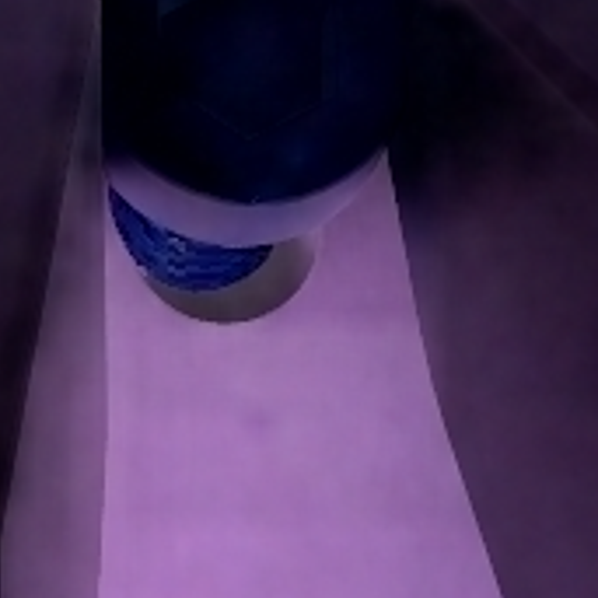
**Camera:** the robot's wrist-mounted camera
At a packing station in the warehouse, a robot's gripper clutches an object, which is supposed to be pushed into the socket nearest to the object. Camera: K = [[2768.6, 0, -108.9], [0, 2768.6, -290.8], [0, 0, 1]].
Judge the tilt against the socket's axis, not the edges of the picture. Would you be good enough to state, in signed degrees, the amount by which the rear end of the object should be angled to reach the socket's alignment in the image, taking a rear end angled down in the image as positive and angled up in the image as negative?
+23°
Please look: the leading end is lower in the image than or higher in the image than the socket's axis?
higher
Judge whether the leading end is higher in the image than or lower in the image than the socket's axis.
higher
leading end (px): (196,203)
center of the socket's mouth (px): (225,228)
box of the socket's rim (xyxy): [131, 135, 317, 321]
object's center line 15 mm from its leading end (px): (217,121)
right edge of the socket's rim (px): (319,229)
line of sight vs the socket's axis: 11°
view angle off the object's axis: 14°
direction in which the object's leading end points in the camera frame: [0.04, 0.39, 0.92]
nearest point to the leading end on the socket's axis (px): (231,241)
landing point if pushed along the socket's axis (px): (190,191)
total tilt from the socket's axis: 23°
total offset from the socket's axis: 2.4 mm
